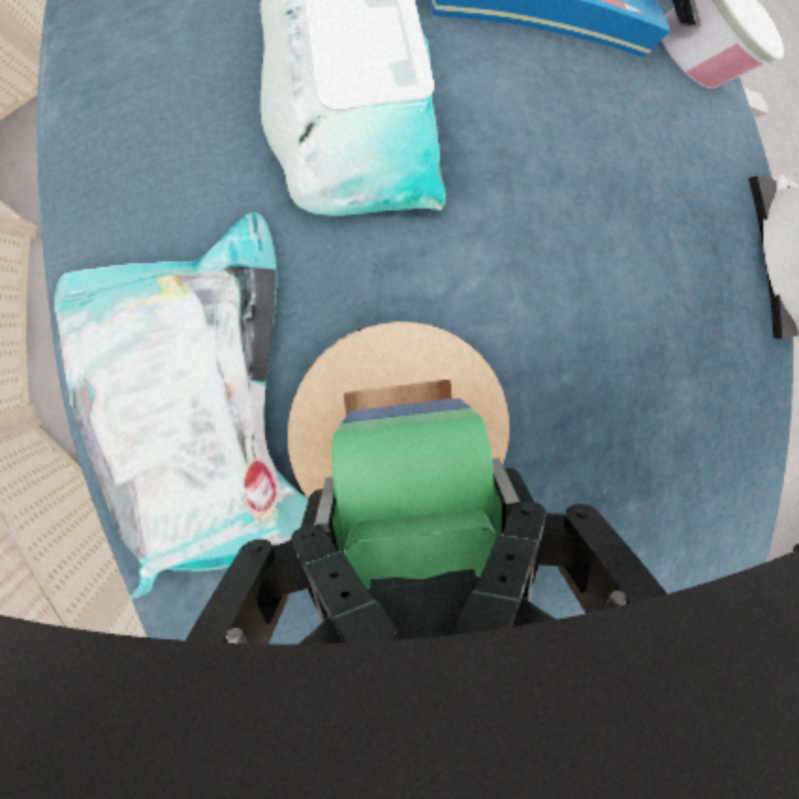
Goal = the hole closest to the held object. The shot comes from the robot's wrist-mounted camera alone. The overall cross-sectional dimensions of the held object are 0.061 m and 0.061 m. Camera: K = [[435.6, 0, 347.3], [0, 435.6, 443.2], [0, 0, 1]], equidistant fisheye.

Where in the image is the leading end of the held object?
(411, 458)
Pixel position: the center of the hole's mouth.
(403, 438)
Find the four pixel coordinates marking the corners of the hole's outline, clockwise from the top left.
(342, 392), (450, 379), (457, 480), (356, 496)
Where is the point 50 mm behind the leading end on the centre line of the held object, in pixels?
(414, 487)
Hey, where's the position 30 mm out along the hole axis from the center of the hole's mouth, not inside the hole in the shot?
(413, 451)
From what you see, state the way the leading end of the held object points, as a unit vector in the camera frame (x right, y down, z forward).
[0.11, -0.22, 0.97]
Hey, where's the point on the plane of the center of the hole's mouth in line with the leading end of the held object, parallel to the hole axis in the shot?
(403, 447)
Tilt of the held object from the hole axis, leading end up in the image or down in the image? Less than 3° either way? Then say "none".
none
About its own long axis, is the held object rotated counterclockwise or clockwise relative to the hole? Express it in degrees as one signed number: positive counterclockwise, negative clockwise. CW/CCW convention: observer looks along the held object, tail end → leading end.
1
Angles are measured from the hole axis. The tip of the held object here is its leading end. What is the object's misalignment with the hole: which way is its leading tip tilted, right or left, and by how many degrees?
Right, 9 degrees
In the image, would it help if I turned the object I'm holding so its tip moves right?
No
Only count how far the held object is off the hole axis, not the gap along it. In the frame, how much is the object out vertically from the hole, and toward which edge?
5.5 mm, toward the bottom edge
